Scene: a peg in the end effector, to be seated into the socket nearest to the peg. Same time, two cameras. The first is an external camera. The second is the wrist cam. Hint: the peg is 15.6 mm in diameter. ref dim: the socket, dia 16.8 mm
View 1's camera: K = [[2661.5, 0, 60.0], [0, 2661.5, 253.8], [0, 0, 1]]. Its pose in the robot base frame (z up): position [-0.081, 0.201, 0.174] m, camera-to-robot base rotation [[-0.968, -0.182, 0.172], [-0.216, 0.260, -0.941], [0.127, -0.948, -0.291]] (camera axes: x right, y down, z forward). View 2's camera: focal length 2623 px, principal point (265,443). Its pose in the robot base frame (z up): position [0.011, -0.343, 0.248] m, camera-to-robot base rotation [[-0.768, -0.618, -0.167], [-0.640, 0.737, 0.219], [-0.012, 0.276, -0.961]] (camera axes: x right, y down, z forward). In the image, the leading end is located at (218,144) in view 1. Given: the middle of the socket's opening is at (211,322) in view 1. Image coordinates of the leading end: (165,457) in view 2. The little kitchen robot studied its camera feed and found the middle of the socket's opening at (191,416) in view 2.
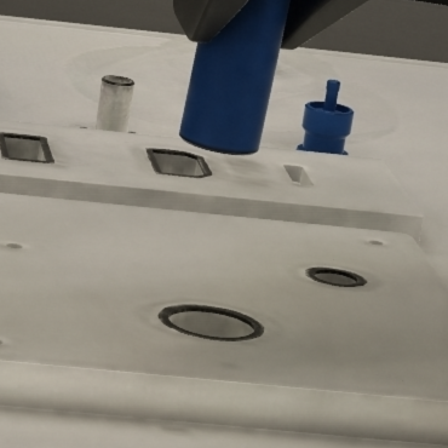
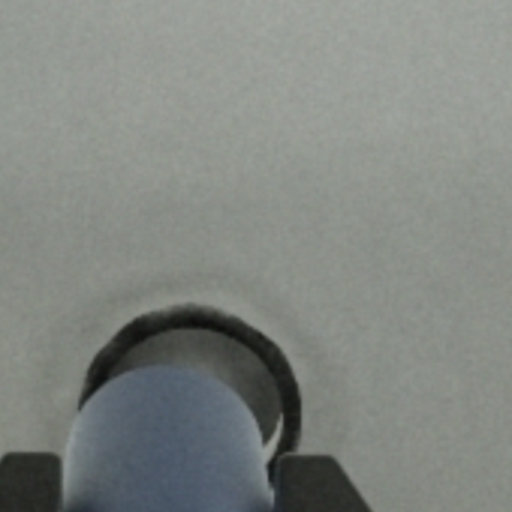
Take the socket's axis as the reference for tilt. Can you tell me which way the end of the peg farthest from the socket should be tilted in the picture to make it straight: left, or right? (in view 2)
Left
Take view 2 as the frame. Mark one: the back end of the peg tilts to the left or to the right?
right
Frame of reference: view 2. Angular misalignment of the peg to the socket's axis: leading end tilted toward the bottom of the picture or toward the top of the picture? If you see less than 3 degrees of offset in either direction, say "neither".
neither
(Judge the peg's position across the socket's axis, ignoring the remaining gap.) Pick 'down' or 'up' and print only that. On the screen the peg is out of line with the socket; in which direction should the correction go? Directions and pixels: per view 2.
down
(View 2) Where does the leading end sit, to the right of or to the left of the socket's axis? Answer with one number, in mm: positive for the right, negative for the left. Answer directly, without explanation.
-1
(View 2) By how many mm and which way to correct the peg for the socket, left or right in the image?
1 mm right
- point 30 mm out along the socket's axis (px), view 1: (234,174)
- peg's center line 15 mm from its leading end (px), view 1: (233,68)
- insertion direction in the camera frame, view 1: [-0.13, 0.95, 0.29]
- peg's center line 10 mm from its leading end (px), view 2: (166,495)
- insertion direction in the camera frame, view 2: [0.01, -0.28, 0.96]
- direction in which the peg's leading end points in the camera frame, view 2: [-0.05, -0.28, 0.96]
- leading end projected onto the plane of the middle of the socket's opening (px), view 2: (183,353)
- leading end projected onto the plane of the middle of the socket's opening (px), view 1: (193,312)
